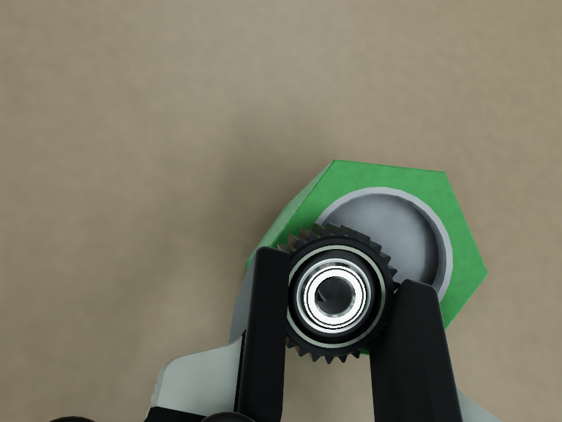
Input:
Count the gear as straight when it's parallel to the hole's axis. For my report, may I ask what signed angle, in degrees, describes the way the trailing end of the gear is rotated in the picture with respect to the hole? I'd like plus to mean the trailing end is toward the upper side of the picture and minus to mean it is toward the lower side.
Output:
-3°

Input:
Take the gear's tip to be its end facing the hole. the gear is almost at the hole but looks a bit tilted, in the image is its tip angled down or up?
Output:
its tip is angled up.

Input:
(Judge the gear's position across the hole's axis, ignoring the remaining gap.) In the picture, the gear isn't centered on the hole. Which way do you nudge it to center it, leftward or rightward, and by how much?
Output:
Rightward, 12.8 mm

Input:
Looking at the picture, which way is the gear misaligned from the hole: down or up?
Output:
Down

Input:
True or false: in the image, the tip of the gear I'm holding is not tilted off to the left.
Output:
False

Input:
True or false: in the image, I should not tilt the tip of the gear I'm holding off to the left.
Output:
True
